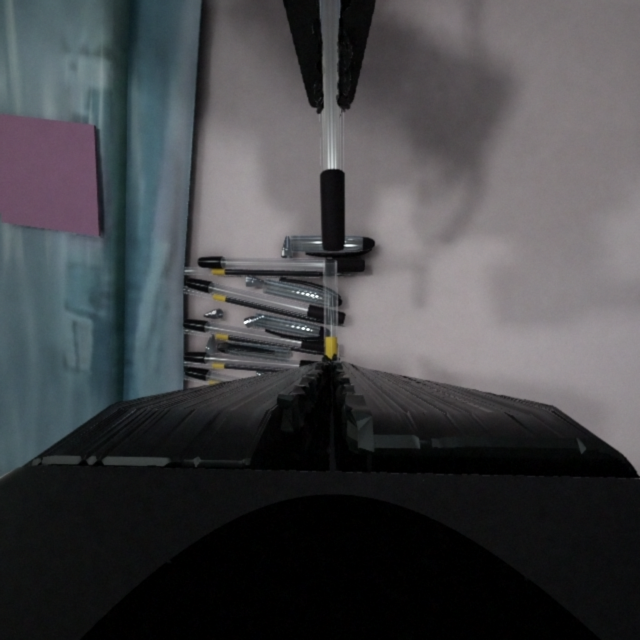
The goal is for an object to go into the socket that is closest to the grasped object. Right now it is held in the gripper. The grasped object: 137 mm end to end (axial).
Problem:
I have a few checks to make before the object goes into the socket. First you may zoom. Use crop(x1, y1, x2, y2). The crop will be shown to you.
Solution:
crop(290, 240, 390, 340)
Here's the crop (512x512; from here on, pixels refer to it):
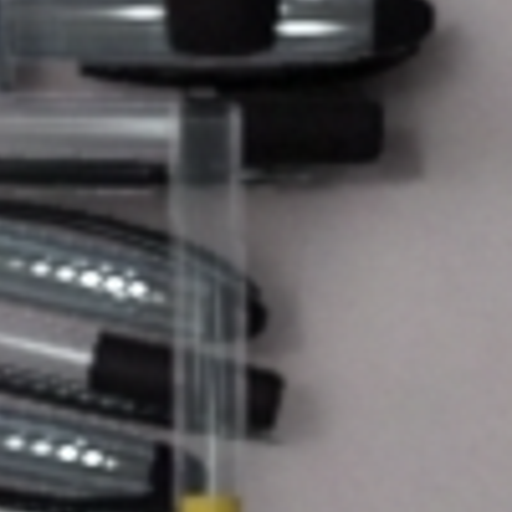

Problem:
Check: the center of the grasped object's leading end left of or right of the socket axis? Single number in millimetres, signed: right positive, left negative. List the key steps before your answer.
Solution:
Leading end at (205, 111), socket at (222, 52)
Gap along the axis ≈ 4.5 mm
Pushed straight in, it lands at (203, 53)
Its miss has a component of 19.2 px left
Scale that way ≈ 12.6 px/mm
Offset = 19.2 / 12.6 = 1.5 mm
Answer: -1.5

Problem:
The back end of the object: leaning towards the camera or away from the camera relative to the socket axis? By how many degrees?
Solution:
18 deg towards
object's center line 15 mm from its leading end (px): (208, 295)
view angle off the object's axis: 72 deg
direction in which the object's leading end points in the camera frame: [-0.01, -1.00, 0.07]
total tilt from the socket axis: 18 deg
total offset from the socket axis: 1.5 mm
